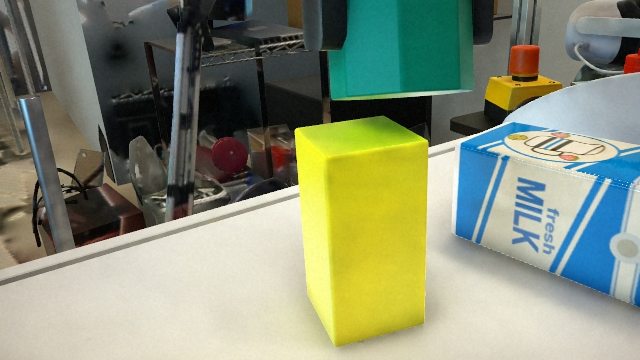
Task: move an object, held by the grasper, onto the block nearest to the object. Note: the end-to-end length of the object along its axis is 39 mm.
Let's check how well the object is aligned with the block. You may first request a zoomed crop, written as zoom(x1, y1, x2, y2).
zoom(220, 0, 580, 360)
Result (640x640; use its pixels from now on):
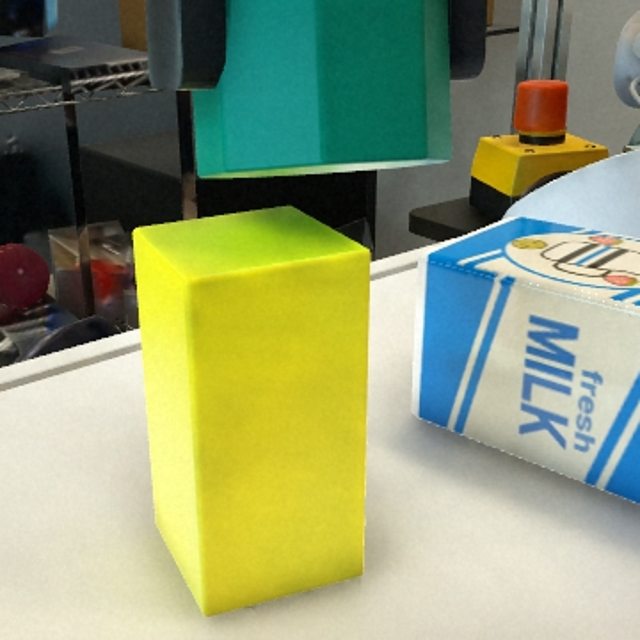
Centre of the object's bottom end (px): [322, 170]
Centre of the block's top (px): [244, 237]
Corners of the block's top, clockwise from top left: [129, 226], [292, 203], [374, 248], [183, 280]
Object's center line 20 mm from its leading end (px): [317, 41]
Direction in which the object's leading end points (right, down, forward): [0.06, 0.99, 0.12]
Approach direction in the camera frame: [0.06, 0.92, 0.38]
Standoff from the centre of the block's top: 8.8 mm
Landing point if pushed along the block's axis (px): [322, 223]
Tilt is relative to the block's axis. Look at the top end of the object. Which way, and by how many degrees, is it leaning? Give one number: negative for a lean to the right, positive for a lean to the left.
+2°
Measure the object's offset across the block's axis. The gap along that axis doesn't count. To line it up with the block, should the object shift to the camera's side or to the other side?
the camera's side
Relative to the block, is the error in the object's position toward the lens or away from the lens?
Away from the lens
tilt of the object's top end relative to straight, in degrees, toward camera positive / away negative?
-15°
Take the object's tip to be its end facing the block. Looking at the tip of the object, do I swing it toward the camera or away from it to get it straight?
Away
